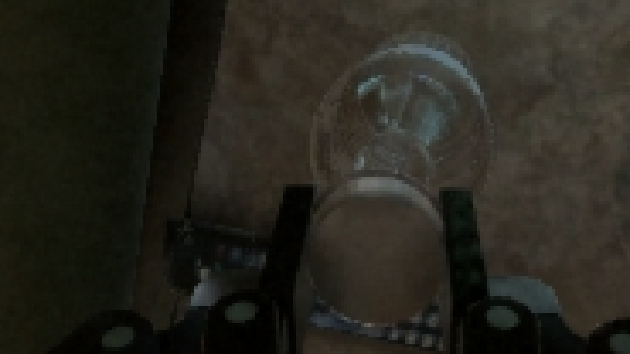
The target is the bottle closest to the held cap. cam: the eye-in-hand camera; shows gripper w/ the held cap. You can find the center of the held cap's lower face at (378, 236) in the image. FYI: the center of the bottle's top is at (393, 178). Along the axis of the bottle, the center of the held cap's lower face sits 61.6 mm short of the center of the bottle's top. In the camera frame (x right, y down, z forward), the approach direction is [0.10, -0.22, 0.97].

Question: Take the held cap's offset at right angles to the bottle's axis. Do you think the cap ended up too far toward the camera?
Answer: Yes
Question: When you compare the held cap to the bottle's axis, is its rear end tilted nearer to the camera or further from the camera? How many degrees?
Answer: nearer, 1 deg
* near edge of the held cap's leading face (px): (395, 169)
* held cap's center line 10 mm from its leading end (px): (373, 253)
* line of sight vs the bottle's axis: 16 deg
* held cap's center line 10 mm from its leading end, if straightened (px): (373, 253)
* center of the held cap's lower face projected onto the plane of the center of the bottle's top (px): (396, 164)
